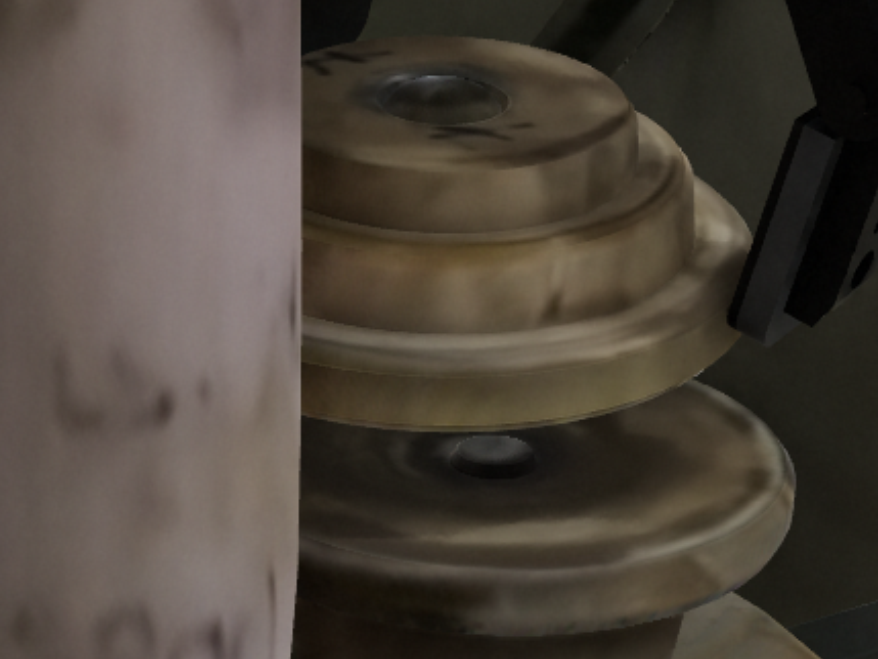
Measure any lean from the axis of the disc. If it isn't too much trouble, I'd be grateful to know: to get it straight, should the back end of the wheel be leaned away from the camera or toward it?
Away
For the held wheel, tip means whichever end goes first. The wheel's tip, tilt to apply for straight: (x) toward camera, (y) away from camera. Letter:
x
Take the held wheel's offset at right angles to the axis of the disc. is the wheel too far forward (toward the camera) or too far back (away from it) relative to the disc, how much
too far back, 7 mm
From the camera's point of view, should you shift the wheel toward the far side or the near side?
The near side
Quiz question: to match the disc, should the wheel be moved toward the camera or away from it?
Toward it
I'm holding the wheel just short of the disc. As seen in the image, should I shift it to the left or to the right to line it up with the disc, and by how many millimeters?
To the right, 9 mm
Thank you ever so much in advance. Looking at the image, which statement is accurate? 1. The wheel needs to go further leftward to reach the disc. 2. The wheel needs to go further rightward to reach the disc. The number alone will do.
2
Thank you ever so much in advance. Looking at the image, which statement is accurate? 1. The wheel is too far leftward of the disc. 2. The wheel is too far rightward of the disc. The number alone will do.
1
